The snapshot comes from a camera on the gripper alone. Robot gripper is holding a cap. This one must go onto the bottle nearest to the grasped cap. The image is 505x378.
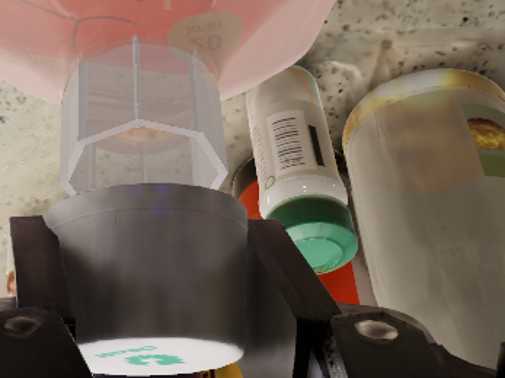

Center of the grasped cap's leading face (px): [142, 217]
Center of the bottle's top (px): [142, 177]
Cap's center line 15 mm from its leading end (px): [146, 307]
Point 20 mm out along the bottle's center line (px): [145, 274]
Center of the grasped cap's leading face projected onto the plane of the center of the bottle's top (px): [141, 187]
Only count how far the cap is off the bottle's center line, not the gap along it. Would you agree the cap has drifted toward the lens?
No
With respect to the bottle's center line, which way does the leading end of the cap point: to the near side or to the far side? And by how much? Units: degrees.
Near side, 20.7°
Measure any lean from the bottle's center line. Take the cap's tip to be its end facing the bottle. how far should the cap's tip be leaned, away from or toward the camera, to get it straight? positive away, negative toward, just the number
+20.7°
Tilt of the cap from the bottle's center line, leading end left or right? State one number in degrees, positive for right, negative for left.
-0.3
